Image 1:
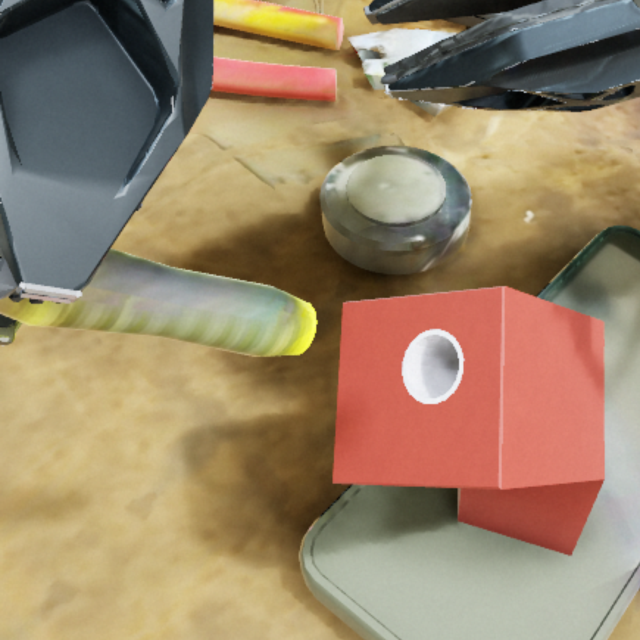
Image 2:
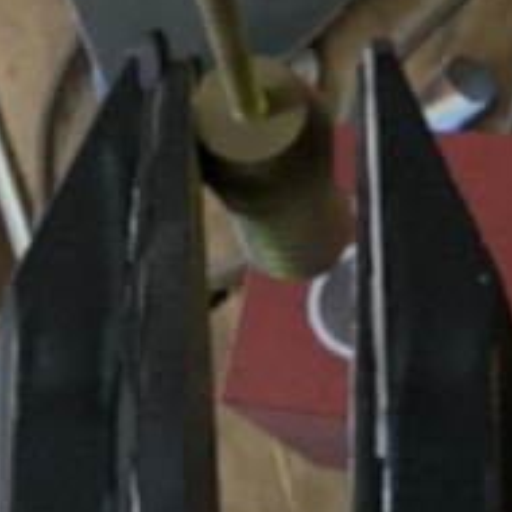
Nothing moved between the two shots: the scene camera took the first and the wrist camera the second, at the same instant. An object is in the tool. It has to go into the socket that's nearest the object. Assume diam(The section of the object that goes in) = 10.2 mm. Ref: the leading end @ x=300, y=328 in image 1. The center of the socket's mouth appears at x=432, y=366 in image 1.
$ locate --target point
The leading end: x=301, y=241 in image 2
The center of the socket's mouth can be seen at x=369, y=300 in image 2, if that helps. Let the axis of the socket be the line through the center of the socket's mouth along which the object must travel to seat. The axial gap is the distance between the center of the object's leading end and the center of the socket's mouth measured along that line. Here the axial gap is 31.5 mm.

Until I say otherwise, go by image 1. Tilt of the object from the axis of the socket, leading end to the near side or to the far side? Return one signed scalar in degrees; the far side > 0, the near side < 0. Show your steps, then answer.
If it were straight, the object would be seen about 46° from end-on
It's seen about 57° from end-on
Its back end leans 57 - 46 = 11° to the far side, so its leading end points to the near side
So: -11
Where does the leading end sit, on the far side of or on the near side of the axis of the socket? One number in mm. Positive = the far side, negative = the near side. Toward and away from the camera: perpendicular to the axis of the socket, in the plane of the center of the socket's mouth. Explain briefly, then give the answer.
Image 1: leading end at x=300, y=328, socket at x=432, y=366
Image 2: leading end at x=301, y=241, socket at x=369, y=300
Let g be the gap along the axis, d the offset away from image 1's camera, and s the offset downward in image 1
s ≈ -2.6 mm
In image 1 it looks 20.2 mm out along the axis: 0.6 g + 0.8 d + 0.01 s = 20.2
In image 2 it looks 8.3 mm out along the axis: 0.35 g - 0.8 d + 0.49 s = 8.3
Solving: g = 31.4 mm, d = 1.8 mm
So: 1.8
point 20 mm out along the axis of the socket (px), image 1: x=358, y=355
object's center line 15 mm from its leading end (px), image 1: x=203, y=309
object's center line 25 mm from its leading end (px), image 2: x=272, y=168
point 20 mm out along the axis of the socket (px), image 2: x=324, y=247
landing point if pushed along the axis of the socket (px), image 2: x=376, y=326
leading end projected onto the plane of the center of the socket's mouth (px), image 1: x=426, y=351
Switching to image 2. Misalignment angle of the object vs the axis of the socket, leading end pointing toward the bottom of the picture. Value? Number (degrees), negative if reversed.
-5
